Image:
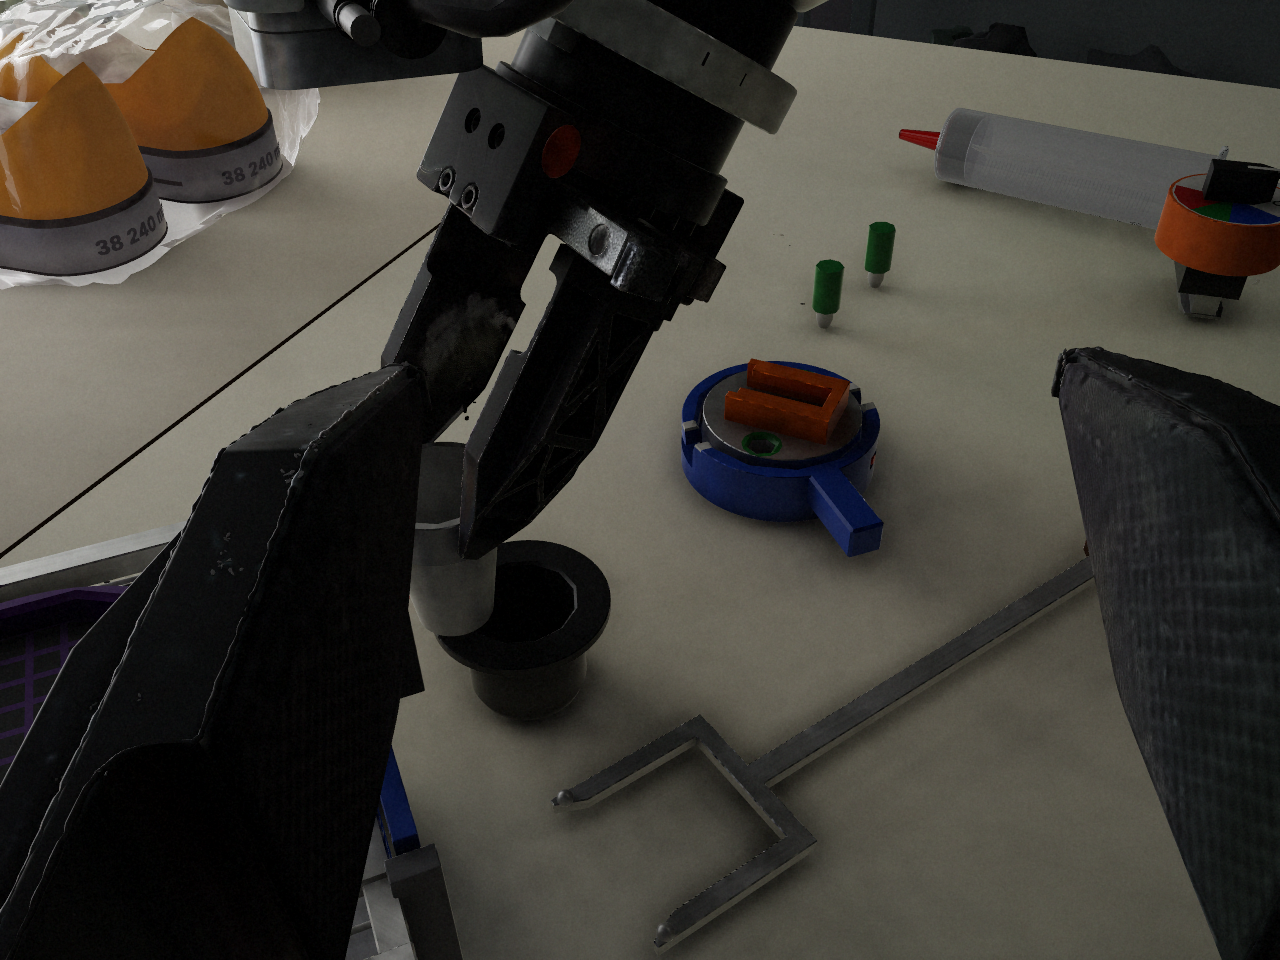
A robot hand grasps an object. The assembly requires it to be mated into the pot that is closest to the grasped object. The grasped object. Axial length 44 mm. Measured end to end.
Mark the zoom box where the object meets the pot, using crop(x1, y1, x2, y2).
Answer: crop(160, 330, 620, 790)
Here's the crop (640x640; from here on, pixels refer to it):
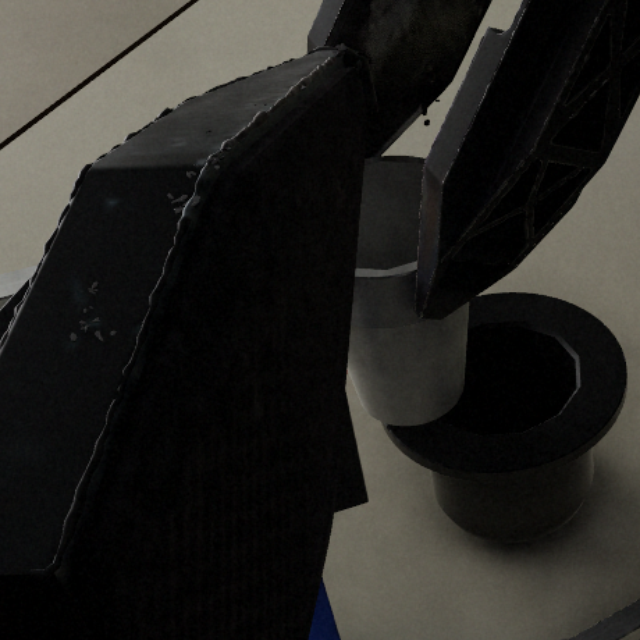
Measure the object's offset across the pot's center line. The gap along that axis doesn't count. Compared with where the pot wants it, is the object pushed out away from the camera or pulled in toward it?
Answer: Pulled in
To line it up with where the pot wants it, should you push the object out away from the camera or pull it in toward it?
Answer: Push out
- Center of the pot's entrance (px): (501, 376)
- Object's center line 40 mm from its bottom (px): (386, 230)
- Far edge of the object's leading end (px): (407, 350)
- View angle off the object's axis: 43.9 degrees
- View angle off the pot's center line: 44.8 degrees
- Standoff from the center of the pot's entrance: 7.0 mm
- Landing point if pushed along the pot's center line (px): (416, 413)
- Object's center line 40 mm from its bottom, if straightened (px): (384, 228)
